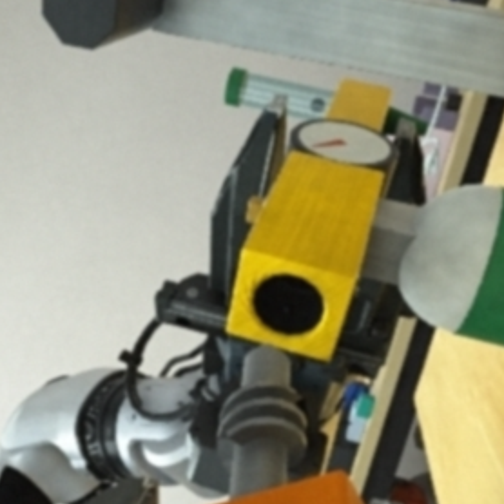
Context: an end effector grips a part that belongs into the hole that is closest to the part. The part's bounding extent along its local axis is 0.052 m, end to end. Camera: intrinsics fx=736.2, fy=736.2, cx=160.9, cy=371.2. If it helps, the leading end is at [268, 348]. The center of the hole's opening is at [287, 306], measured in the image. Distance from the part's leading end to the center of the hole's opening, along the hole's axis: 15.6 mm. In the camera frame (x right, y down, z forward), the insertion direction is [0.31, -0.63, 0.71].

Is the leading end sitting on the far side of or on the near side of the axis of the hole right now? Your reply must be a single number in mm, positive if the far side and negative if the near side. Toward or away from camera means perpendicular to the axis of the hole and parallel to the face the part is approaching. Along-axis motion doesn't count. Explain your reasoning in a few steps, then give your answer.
Leading end at [268, 348], hole at [287, 306]
Gap along the axis ≈ 15.6 mm
Pushed straight in, it lands at [286, 295]
Its miss has a component of 11.2 px to the near side
Scale that way ≈ 4.65 px/mm
Offset = 11.2 / 4.65 = 2.4 mm
Final answer: -2.4
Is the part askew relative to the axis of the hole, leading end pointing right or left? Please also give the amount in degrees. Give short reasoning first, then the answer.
Leading end at [268, 348]
30 mm back along its center line: [258, 481]
If it were straight, that would be at [219, 486]
The difference has a component of 34.4 px right
At about 7.8 px/mm, that's 34.4 / 7.8 = 4.4 mm
Its back end leans asin(4.4 / 30) = 8° that way, so its leading end points left
Final answer: Left, 8°
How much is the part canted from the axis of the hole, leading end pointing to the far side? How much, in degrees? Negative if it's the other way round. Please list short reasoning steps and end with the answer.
Leading end at [268, 348]
30 mm back along its center line: [258, 481]
If it were straight, that would be at [219, 486]
The difference has a component of 15.1 px to the near side
At about 4.97 px/mm, that's 15.1 / 4.97 = 3.0 mm
Its back end leans asin(3.0 / 30) = 6° that way, so its leading end points to the far side
Final answer: +6
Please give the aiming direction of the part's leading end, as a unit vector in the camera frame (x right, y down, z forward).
[0.16, -0.59, 0.79]
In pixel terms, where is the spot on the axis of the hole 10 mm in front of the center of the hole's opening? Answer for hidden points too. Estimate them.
[275, 340]
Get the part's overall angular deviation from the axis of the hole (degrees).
10°
